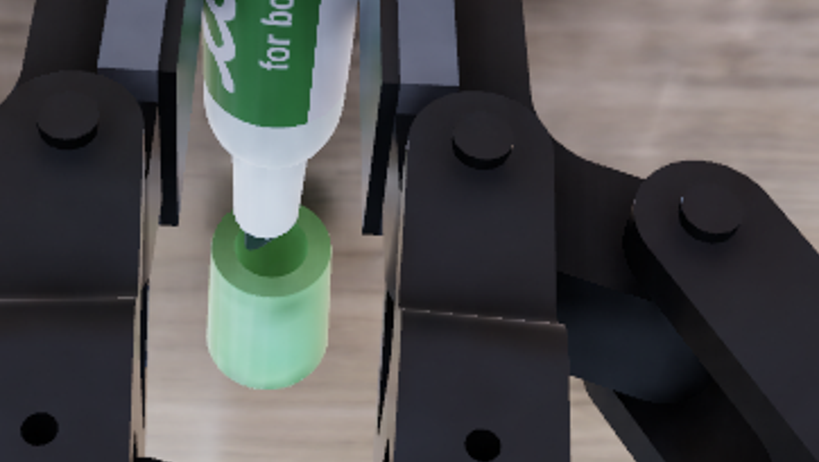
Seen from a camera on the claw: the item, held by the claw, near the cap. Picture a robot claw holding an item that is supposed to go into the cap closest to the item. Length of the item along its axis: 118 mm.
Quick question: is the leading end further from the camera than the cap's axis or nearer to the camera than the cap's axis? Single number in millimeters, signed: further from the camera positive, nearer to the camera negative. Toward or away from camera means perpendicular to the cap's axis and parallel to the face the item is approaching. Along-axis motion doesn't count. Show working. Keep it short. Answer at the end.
Leading end at [257, 244], cap at [271, 246]
Gap along the axis ≈ 3.0 mm
Pushed straight in, it lands at [257, 257]
Its miss has a component of 11.8 px nearer to the camera
Scale that way ≈ 6.47 px/mm
Offset = 11.8 / 6.47 = 1.8 mm
Answer: -1.8

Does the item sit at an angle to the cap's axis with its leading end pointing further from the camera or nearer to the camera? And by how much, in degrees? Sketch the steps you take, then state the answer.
Leading end at [257, 244]
30 mm back along its center line: [266, 100]
If it were straight, that would be at [262, 98]
The difference has a component of 1.6 px nearer to the camera
At about 6.85 px/mm, that's 1.6 / 6.85 = 0.2 mm
Its rear end leans asin(0.2 / 30) = 0° that way
Answer: 0°

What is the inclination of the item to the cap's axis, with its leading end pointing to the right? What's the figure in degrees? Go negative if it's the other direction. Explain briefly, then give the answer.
Leading end at [257, 244]
30 mm back along its center line: [266, 100]
If it were straight, that would be at [262, 98]
The difference has a component of 4.4 px to the right
At about 8.76 px/mm, that's 4.4 / 8.76 = 0.5 mm
Its rear end leans asin(0.5 / 30) = 1° that way, so its leading end points to the left
Answer: -1
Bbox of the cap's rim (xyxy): [235, 216, 308, 277]
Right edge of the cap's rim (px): [308, 247]
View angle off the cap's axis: 34°
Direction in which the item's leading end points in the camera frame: [-0.09, 0.62, 0.78]
